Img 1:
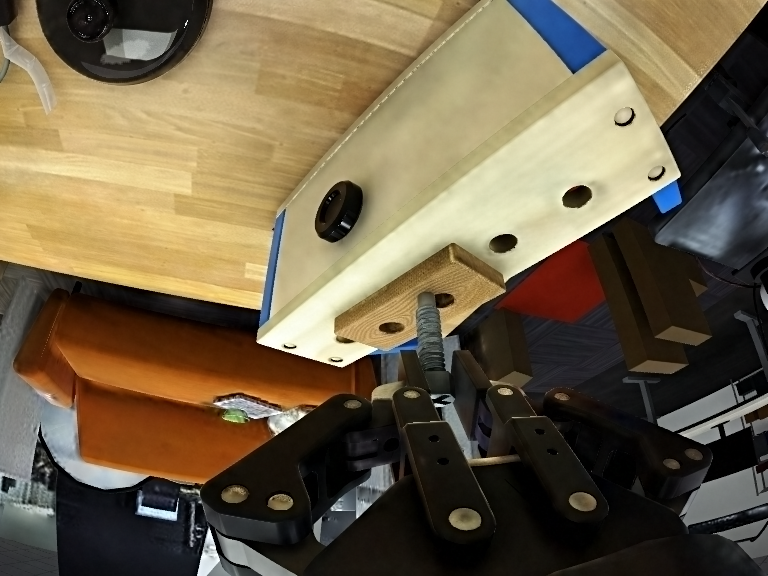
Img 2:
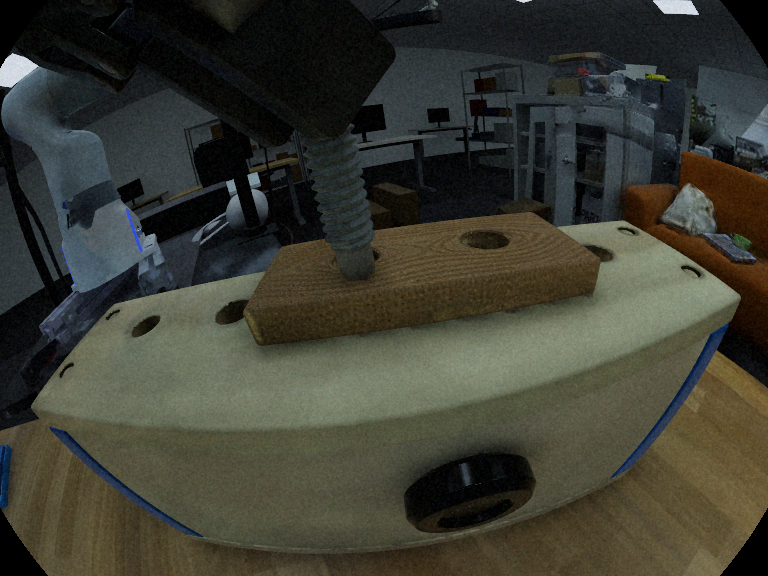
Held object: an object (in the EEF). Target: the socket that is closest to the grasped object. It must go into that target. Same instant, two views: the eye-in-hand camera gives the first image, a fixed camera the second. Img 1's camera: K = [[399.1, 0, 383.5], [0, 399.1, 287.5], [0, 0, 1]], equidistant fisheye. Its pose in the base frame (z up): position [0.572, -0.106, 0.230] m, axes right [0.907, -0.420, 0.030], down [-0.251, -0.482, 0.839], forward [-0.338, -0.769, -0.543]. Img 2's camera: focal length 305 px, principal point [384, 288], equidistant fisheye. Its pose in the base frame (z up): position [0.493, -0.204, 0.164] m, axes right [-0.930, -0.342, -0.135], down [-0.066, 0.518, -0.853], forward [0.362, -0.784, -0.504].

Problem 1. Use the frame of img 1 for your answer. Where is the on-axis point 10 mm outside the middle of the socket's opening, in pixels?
[443, 318]
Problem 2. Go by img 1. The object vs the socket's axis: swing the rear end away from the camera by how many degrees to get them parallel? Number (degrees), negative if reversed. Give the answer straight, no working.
2.7
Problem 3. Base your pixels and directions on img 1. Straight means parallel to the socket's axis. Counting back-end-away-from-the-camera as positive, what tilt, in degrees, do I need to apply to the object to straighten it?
2.7 degrees
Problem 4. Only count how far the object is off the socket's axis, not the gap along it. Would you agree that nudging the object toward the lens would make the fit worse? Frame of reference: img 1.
Yes
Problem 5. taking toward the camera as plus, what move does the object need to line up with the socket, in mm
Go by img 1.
-7 mm
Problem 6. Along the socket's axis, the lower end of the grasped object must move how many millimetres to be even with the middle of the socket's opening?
0 mm
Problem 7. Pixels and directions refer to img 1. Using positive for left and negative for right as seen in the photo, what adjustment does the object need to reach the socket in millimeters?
-7 mm
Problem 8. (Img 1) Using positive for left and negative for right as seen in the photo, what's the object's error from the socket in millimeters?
+7 mm
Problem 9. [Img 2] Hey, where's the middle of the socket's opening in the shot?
[354, 257]
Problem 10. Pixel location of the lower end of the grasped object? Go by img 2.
[358, 272]
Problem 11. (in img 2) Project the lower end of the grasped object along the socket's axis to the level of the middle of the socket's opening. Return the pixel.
[358, 273]
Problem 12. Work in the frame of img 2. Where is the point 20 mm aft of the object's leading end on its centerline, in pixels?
[339, 191]
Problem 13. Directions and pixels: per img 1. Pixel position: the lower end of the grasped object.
[425, 296]
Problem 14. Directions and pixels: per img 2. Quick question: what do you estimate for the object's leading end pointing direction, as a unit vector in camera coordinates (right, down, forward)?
[0.16, 0.83, 0.54]
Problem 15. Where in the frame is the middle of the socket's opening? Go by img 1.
[441, 300]
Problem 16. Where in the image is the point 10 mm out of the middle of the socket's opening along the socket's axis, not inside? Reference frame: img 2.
[347, 222]
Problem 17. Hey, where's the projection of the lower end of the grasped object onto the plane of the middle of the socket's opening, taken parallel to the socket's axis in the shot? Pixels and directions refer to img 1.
[425, 295]
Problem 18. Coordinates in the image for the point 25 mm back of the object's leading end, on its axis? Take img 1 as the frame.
[430, 342]
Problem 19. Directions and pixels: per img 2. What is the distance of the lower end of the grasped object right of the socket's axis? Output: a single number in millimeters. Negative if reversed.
0
